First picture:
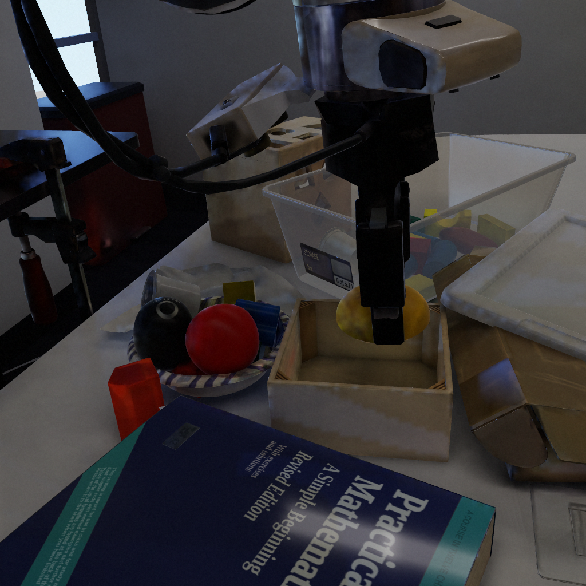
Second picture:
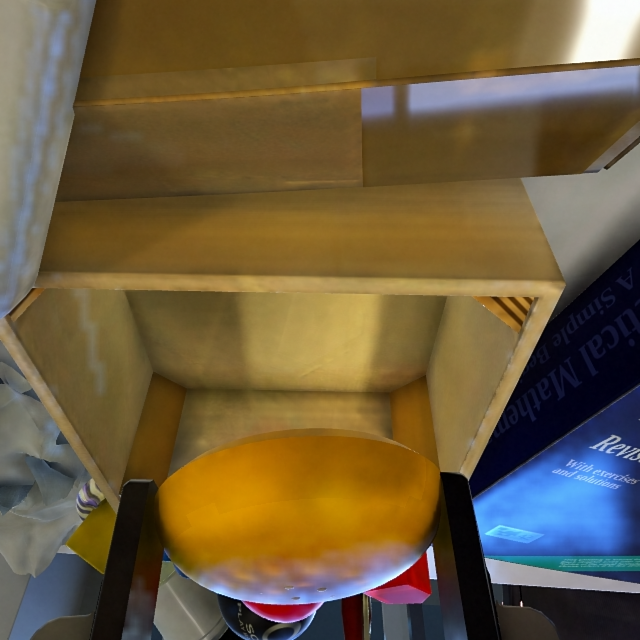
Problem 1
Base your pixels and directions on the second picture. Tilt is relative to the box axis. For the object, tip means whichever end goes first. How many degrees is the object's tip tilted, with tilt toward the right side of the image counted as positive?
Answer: -5°
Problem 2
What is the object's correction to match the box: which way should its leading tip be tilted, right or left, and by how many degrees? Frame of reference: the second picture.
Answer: Right, 5 degrees
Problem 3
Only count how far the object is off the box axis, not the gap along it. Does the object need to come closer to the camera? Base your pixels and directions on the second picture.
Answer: No.
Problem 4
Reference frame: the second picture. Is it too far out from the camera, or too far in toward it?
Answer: Too far in toward the camera, 16 mm.
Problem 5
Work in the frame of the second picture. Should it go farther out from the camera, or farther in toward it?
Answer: Farther out from the camera, 16 mm.
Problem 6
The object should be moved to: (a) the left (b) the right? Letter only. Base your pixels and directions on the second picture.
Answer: a
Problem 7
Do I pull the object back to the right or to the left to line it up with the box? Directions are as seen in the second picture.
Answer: left
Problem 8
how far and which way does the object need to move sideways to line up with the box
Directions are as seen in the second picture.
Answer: 8 mm left
